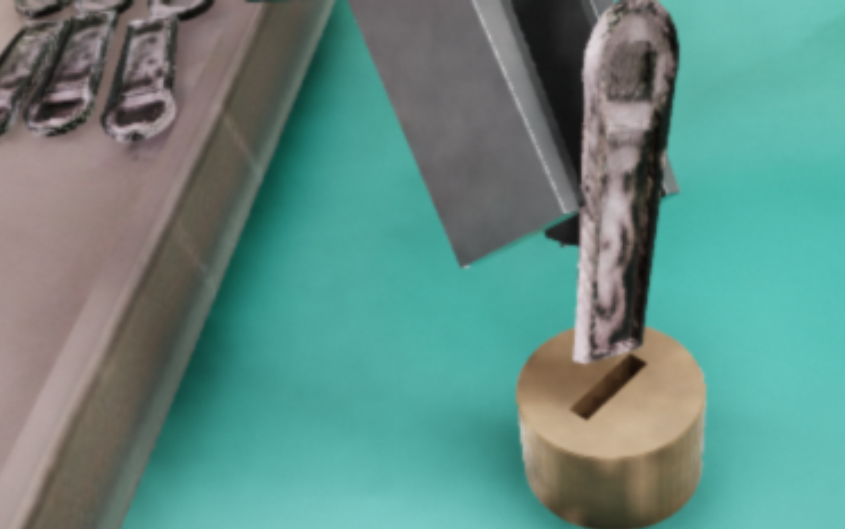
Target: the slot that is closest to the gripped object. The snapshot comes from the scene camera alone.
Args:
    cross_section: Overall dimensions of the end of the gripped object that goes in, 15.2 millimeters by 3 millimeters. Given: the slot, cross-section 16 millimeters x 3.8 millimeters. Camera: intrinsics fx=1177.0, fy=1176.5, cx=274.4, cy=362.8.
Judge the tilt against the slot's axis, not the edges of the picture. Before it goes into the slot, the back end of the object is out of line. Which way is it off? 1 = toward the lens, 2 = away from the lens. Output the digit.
2
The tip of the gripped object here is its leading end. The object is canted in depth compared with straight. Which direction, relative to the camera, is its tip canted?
Toward the camera
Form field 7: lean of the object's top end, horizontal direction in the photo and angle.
Right, 6°
